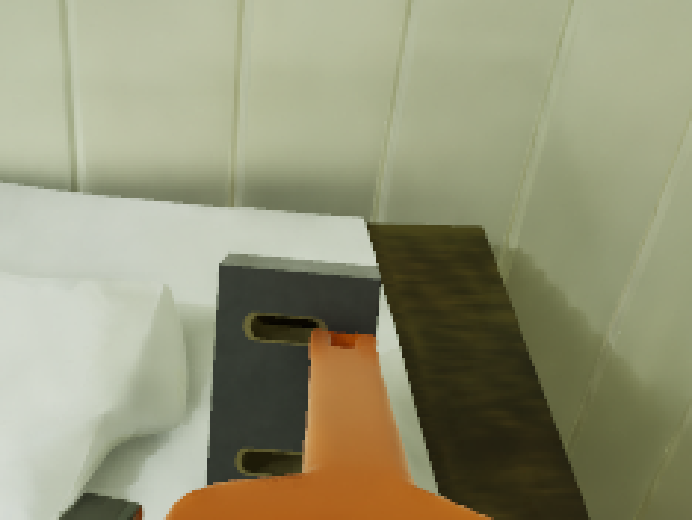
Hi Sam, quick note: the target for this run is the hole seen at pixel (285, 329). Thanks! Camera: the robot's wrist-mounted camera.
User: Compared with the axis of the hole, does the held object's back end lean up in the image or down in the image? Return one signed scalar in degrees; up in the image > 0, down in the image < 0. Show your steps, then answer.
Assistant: Leading end at [343, 340]
50 mm back along its center line: [345, 370]
If it were straight, that would be at [345, 372]
The difference has a component of 2.3 px up in the image
At about 3.41 px/mm, that's 2.3 / 3.41 = 0.7 mm
Its back end leans asin(0.7 / 50) = 1° that way, so its leading end points down in the image
So: 1

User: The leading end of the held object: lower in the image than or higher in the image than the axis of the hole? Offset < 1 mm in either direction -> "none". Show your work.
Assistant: Leading end at [343, 340], hole at [285, 329]
Gap along the axis ≈ 1.6 mm
Pushed straight in, it lands at [343, 339]
Its miss has a component of 10.4 px down in the image
Scale that way ≈ 2.96 px/mm
Offset = 10.4 / 2.96 = 3.5 mm
So: lower

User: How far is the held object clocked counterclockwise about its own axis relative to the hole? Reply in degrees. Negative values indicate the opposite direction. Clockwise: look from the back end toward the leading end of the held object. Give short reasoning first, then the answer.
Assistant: Across its leading end, its midline runs from [311, 337] to [375, 343]
Matched to the hole, that would run from [310, 337] to [375, 343]
So it's rolled about 1° clockwise
So: -1
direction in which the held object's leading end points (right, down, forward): [-0.03, -0.24, 0.97]
